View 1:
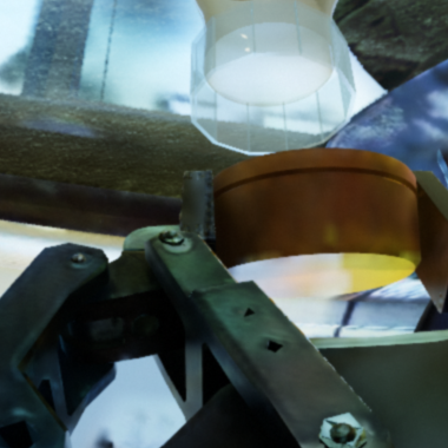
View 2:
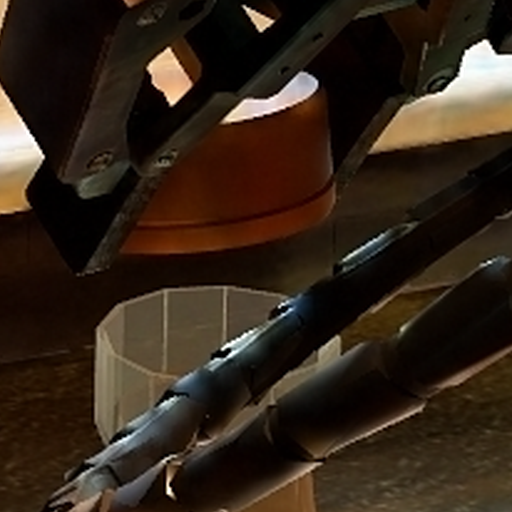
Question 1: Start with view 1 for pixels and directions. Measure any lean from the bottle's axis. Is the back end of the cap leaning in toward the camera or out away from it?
away
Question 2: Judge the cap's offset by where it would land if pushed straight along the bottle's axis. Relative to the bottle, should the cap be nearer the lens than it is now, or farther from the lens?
Farther
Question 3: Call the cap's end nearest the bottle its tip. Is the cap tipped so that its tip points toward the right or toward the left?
Its tip points toward the right.
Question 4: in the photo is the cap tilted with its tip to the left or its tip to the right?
right
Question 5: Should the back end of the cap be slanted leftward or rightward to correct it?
It should be slanted rightward.
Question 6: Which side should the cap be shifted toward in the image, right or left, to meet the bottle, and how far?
Left, 8 mm
